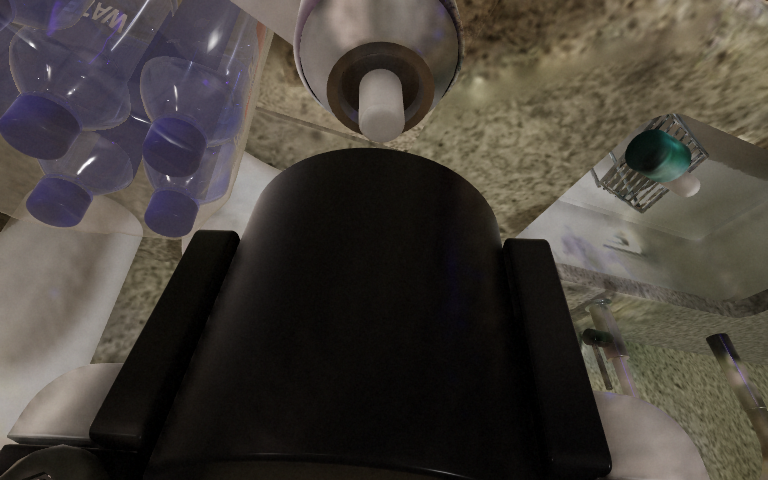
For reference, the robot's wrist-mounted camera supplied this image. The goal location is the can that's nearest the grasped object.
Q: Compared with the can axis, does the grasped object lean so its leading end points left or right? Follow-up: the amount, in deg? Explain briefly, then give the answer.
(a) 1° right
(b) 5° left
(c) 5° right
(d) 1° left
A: Leading end at [374, 249]
30 mm back along its center line: [359, 388]
If it were straight, that would be at [376, 396]
The difference has a component of 16.3 px left
At about 6.06 px/mm, that's 16.3 / 6.06 = 2.7 mm
Its back end leans asin(2.7 / 30) = 5° that way, so its leading end points right
Final answer: c
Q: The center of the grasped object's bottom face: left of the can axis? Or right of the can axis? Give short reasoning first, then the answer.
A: Leading end at [374, 249], can at [381, 126]
Gap along the axis ≈ 36.1 mm
Pushed straight on, it lands at [373, 137]
Its miss has a component of 8.8 px left
Scale that way ≈ 3.83 px/mm
Offset = 8.8 / 3.83 = 2.3 mm
Final answer: Left
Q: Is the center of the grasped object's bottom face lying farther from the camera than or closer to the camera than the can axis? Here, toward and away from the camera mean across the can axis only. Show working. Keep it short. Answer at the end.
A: Leading end at [374, 249], can at [381, 126]
Gap along the axis ≈ 36.1 mm
Pushed straight on, it lands at [373, 137]
Its miss has a component of 10.5 px farther from the camera
Scale that way ≈ 3.08 px/mm
Offset = 10.5 / 3.08 = 3.4 mm
Final answer: Farther
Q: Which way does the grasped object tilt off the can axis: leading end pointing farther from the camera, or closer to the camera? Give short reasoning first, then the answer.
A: If it were straight, the grasped object would be seen about 55° from end-on
It's seen about 49° from end-on
Its back end leans 55 - 49 = 6° closer to the camera, so its leading end points farther from the camera
Final answer: Farther
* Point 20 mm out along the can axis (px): [383, 183]
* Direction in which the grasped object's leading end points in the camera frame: [0.07, -0.73, 0.68]
